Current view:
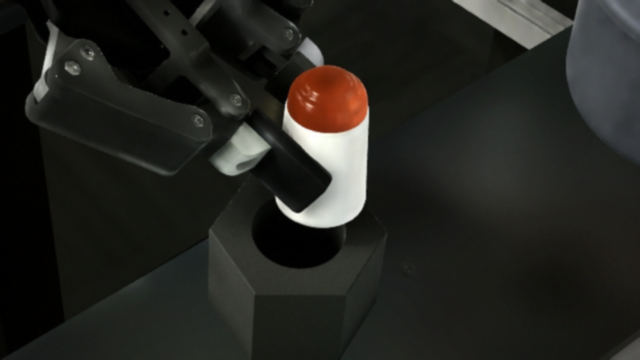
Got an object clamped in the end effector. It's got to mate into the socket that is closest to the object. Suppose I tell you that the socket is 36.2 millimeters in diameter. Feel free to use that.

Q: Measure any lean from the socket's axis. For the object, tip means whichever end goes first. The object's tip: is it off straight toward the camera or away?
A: Toward, by 8°.
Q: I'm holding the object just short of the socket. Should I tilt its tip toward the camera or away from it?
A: Away from the camera.
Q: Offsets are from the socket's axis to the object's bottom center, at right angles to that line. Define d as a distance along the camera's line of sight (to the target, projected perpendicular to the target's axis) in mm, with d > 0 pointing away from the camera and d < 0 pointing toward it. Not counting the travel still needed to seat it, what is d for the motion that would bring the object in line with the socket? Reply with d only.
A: -7.0
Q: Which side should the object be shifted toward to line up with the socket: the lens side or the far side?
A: the lens side
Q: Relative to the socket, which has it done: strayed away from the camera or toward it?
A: away
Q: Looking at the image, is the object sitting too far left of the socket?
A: No
